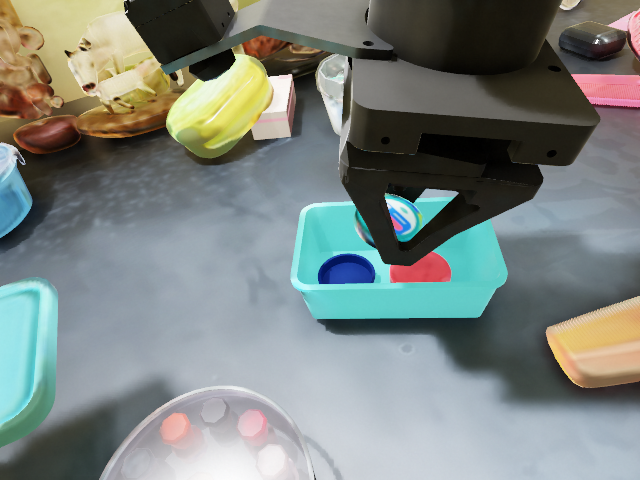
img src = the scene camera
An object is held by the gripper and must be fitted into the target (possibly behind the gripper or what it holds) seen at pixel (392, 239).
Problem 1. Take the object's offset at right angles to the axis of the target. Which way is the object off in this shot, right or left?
It's off to the left.
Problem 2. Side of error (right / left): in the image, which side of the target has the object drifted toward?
Left
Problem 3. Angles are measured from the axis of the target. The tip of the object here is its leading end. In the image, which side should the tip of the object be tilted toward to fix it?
Right
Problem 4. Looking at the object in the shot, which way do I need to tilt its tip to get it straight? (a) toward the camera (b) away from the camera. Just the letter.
a
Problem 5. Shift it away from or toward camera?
Away
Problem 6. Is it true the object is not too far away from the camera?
Yes
